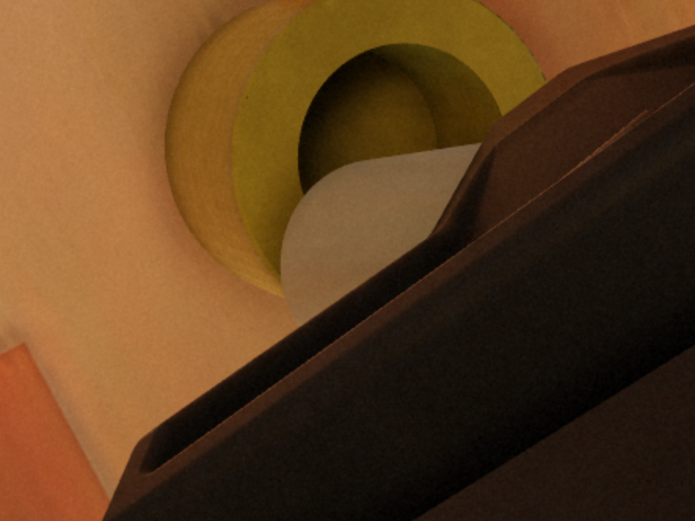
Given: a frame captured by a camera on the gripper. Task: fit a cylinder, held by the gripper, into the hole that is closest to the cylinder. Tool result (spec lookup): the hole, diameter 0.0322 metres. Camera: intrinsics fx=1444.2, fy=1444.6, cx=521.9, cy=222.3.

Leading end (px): (378, 264)
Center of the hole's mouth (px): (406, 157)
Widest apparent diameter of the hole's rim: 227 px
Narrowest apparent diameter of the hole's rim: 209 px
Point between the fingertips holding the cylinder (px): (629, 192)
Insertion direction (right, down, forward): [-0.45, -0.08, 0.89]
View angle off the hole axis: 22 degrees
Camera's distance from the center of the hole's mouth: 20.6 cm
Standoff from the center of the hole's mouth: 4.3 mm
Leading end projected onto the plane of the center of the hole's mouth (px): (367, 261)
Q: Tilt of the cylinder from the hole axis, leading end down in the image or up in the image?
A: Down
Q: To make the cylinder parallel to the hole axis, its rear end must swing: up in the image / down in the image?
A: Down
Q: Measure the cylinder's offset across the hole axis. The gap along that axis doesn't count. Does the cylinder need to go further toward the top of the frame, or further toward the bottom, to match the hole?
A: Further toward the top
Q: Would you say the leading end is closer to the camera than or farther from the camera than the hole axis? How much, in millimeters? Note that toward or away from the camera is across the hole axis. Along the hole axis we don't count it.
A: 2.6 mm closer
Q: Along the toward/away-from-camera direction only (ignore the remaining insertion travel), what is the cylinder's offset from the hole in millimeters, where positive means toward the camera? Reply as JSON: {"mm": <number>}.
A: {"mm": 2.6}
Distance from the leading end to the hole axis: 15.8 mm
